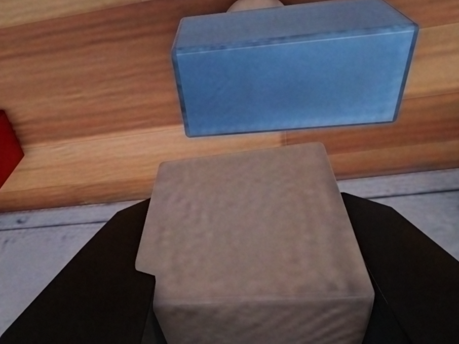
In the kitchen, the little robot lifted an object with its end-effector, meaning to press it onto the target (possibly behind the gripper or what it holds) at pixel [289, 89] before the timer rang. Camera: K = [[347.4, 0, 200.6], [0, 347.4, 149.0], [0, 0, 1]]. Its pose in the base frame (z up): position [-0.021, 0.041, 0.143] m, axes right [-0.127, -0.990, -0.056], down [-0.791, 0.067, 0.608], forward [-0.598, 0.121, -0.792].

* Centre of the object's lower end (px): (248, 205)
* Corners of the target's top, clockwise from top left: (168, 50), (423, 24), (397, 125), (185, 140)
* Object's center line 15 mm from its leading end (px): (251, 270)
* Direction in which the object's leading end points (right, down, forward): [0.07, -0.62, 0.78]
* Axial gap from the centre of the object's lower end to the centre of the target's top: 3.40 cm
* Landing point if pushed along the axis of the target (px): (242, 116)

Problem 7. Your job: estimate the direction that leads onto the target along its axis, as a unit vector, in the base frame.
[0.00, 0.00, -1.00]

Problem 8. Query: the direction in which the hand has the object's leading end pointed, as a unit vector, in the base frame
[0.02, -0.01, -1.00]

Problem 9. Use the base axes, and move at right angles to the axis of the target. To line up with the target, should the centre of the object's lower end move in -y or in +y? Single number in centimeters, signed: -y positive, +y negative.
1.29

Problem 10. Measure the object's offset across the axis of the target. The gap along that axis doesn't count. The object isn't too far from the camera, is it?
Yes, it is.

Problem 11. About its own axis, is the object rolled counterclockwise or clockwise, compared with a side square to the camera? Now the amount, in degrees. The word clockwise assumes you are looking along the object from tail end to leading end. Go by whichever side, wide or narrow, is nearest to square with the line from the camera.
6 deg counterclockwise

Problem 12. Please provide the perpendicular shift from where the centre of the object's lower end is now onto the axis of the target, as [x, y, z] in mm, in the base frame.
[7.3, -12.9, 0.0]

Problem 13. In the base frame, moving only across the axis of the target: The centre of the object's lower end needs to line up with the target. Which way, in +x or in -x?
+x

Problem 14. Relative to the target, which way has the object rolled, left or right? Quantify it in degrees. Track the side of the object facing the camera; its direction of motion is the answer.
5 deg left

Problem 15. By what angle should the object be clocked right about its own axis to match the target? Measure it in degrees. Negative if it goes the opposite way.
5

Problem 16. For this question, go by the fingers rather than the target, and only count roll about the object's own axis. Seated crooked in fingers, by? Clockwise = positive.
-6°

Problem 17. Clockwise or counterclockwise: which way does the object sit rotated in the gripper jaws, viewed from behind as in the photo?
Counterclockwise

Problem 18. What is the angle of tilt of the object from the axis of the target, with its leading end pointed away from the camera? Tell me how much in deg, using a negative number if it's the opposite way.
-1
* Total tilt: 1 deg
